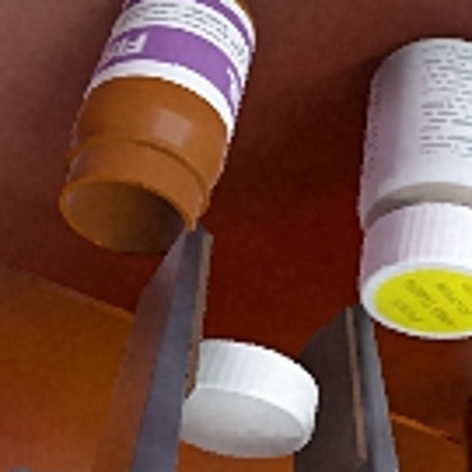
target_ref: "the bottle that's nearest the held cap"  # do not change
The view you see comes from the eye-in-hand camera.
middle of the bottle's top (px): (125,219)
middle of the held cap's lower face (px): (238,383)
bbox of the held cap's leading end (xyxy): [159, 340, 317, 420]
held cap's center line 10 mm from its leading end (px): (229,422)
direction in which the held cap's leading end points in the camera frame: [0.18, -0.81, 0.56]
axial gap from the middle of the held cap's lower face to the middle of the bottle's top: 25.1 mm
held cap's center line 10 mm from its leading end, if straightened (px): (230,424)
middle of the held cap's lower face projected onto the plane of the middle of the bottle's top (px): (255,290)
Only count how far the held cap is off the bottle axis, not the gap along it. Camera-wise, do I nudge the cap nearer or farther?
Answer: nearer
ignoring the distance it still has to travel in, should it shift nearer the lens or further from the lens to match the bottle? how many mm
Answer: nearer the lens, 17.5 mm
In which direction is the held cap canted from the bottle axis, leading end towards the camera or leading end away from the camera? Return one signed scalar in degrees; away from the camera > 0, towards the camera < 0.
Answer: 6
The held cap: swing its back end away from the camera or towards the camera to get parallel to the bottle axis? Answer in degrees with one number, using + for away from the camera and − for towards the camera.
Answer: 6
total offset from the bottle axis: 37.8 mm
